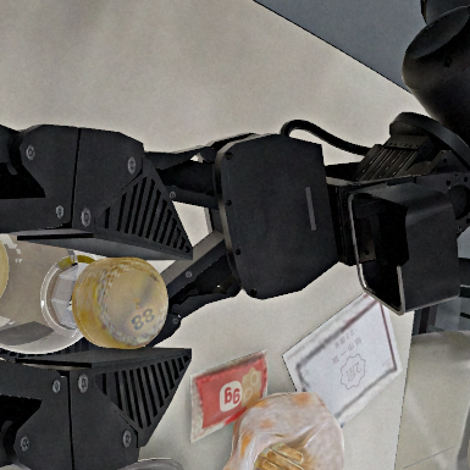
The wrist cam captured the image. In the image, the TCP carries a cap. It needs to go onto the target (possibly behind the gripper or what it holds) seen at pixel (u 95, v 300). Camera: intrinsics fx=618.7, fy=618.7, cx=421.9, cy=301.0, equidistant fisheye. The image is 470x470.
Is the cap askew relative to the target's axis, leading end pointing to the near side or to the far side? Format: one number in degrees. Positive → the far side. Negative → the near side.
-1
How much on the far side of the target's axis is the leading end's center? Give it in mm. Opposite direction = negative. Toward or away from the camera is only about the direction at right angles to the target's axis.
-2
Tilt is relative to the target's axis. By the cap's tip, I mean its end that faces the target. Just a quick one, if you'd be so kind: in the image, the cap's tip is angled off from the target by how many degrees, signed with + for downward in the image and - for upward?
+5°
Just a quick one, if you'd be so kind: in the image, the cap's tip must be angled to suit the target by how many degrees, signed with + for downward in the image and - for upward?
-5°
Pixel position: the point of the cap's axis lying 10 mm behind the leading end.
(123, 302)
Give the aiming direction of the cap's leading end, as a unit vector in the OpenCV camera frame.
[-0.88, -0.01, 0.48]
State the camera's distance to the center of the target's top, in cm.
23.5 cm
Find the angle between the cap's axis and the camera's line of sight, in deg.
32
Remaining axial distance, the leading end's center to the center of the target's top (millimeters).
14 mm
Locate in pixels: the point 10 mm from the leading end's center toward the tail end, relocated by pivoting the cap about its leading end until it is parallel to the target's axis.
(123, 305)
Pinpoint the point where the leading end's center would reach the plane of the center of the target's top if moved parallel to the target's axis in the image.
(89, 298)
